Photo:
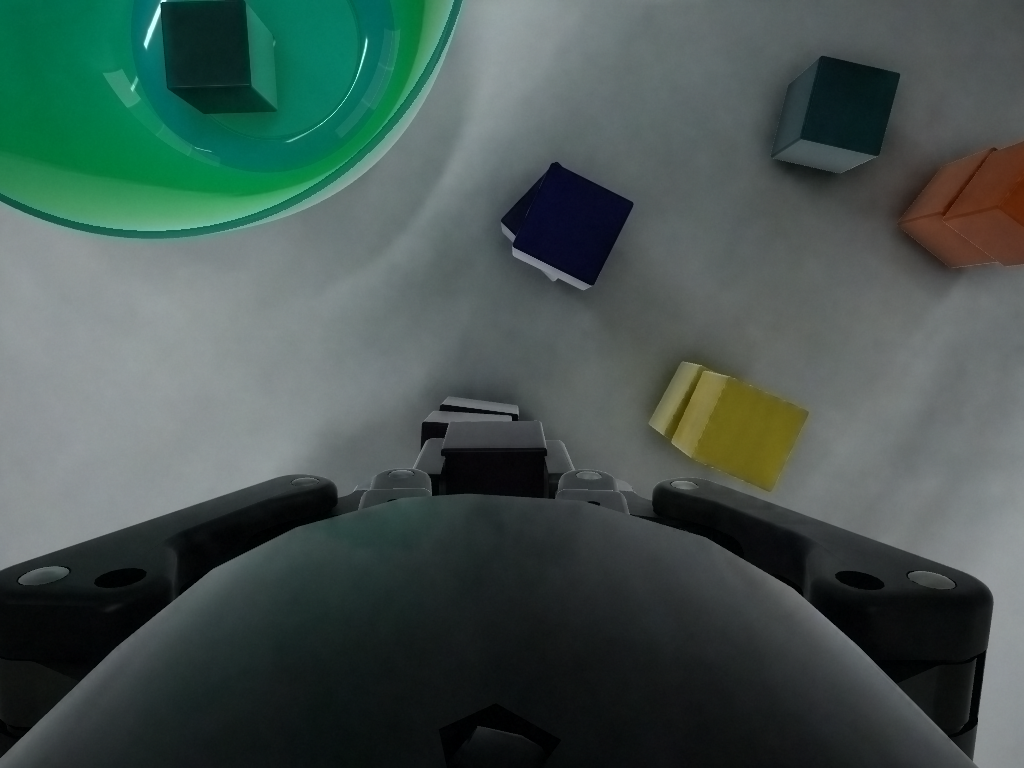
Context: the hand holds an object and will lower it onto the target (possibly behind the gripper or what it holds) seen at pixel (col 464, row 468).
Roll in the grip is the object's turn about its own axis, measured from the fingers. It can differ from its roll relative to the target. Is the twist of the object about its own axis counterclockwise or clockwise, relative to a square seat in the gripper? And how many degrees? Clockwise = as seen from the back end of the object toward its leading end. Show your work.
Across its leading end, its midline runs from (449, 464) to (541, 464)
Square in the fingers, that would run from (449, 464) to (541, 465)
So it's rolled about 1° counterclockwise
Answer: counterclockwise, 1 degree

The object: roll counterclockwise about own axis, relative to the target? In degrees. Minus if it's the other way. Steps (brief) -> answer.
Across its leading end, its midline runs from (449, 464) to (541, 464)
Matched to the target, that would run from (449, 461) to (541, 467)
So it's rolled about 4° counterclockwise
Answer: 4

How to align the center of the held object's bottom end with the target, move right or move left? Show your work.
Leading end at (495, 464), target at (464, 468)
Gap along the axis ≈ 3.4 mm
Pushed straight on, it lands at (495, 462)
Its miss has a component of 31.9 px right
Scale that way ≈ 3.52 px/mm
Offset = 31.9 / 3.52 = 9.1 mm
Answer: left

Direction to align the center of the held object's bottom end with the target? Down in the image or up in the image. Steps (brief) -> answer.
Leading end at (495, 464), target at (464, 468)
Gap along the axis ≈ 3.4 mm
Pushed straight on, it lands at (495, 462)
Its miss has a component of 6.9 px up in the image
Scale that way ≈ 3.47 px/mm
Offset = 6.9 / 3.47 = 2.0 mm
Answer: down

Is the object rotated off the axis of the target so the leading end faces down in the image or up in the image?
up

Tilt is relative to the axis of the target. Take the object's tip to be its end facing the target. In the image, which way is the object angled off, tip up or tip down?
Tip up
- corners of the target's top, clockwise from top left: (421, 421), (512, 427), (506, 516), (416, 510)
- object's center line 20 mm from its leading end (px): (494, 491)
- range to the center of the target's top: 19.4 cm
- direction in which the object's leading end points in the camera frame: [-0.02, -0.21, 0.98]
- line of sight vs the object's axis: 19 degrees
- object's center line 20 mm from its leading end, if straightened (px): (493, 481)
